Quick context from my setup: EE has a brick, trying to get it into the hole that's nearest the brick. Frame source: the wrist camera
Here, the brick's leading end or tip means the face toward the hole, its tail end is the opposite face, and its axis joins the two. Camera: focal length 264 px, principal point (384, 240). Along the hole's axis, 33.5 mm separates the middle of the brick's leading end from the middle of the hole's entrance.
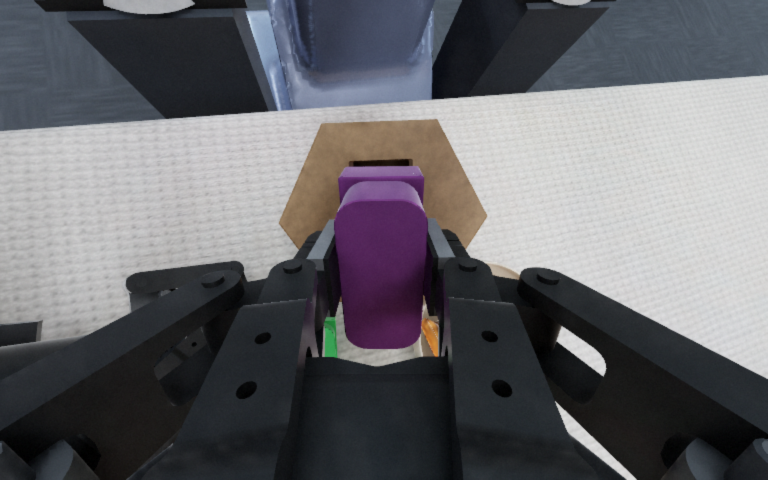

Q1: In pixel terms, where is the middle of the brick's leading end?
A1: (382, 235)
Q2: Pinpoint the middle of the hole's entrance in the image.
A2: (382, 219)
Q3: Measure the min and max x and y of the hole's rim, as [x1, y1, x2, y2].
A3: [348, 158, 413, 273]
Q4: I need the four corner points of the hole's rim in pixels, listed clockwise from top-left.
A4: (348, 161), (412, 158), (413, 271), (356, 273)
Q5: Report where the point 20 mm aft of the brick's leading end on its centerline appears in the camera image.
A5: (382, 256)
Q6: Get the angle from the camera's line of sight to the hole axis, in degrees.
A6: 12
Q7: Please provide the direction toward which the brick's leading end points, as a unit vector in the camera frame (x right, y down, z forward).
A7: [0.00, -0.45, 0.89]
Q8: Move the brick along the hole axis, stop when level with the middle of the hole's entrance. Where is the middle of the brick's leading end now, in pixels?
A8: (382, 219)
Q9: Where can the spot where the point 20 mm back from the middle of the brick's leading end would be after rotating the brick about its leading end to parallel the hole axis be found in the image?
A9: (382, 248)
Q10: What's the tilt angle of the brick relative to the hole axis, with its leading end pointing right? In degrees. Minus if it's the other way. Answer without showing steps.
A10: 0
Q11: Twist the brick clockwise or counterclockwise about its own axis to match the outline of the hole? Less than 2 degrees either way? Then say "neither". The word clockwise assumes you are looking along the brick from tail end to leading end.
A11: neither
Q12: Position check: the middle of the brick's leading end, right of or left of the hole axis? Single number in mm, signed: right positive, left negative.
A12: +0.1
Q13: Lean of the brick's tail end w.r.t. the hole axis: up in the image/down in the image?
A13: Down
